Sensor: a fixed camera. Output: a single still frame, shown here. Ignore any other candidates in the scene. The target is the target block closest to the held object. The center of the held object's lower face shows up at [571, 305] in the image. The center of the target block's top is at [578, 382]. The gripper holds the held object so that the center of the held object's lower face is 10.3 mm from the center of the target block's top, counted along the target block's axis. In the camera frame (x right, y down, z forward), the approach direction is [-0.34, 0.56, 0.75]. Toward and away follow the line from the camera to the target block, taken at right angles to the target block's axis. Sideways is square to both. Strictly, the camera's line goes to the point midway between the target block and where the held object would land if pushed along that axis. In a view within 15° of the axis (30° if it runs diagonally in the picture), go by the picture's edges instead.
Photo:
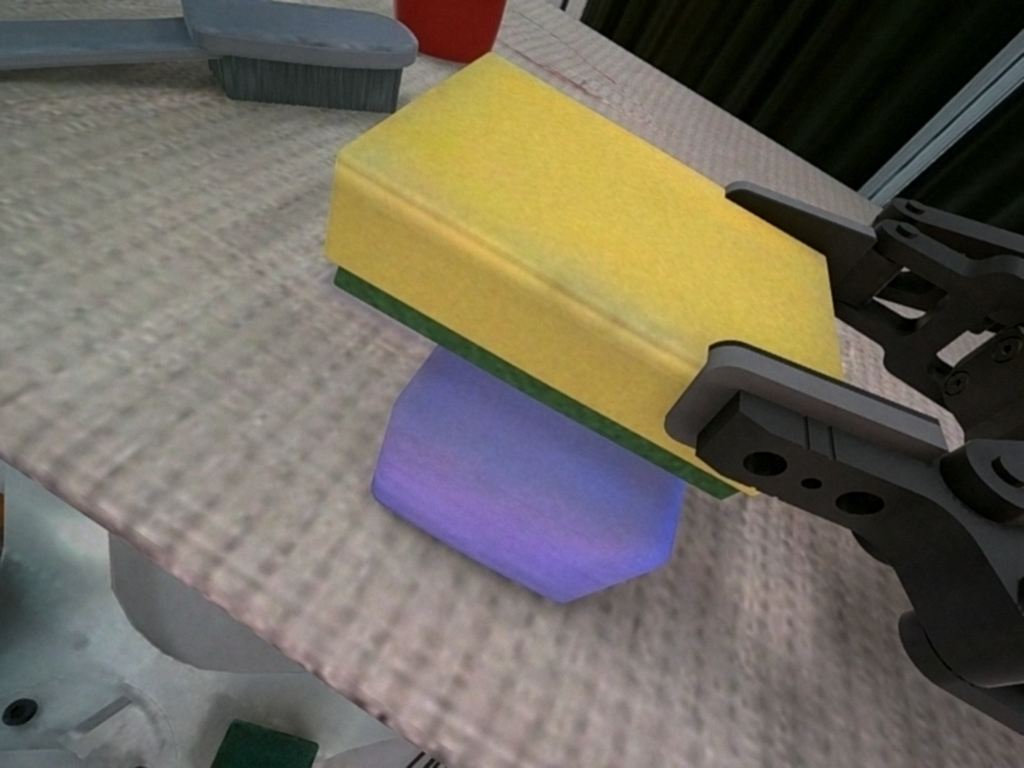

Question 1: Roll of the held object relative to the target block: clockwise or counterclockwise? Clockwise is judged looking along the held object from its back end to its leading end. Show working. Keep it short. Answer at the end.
Across its leading end, its midline runs from [404, 210] to [731, 397]
Matched to the target block, that would run from [409, 206] to [730, 402]
So it's rolled about 2° counterclockwise
Answer: counterclockwise
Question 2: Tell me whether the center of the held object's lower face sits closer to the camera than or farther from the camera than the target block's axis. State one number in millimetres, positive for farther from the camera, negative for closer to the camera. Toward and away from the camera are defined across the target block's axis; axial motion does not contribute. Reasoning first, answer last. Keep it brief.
Leading end at [571, 305], target block at [578, 382]
Gap along the axis ≈ 10.3 mm
Pushed straight on, it lands at [554, 331]
Its miss has a component of 28.7 px farther from the camera
Scale that way ≈ 2.55 px/mm
Offset = 28.7 / 2.55 = 11.3 mm
Answer: 11.3
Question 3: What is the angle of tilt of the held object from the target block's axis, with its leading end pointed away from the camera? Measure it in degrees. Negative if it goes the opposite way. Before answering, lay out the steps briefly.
If it were straight, the held object would be seen about 53° from end-on
It's seen about 52° from end-on
Its back end leans 53 - 52 = 1° closer to the camera, so its leading end points farther from the camera
Answer: 1
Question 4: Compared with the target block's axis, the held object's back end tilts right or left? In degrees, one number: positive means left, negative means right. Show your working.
Leading end at [571, 305]
20 mm back along its center line: [610, 245]
If it were straight, that would be at [609, 244]
The difference has a component of 1.1 px right
At about 4.42 px/mm, that's 1.1 / 4.42 = 0.2 mm
Its back end leans asin(0.2 / 20) = 1° that way, so its leading end points left
Answer: -1
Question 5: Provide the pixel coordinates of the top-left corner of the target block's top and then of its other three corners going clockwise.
[514, 252], [706, 367], [671, 571], [390, 405]
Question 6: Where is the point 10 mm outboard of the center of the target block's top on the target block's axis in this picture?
[596, 359]
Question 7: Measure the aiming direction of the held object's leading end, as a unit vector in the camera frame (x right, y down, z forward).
[-0.34, 0.54, 0.76]
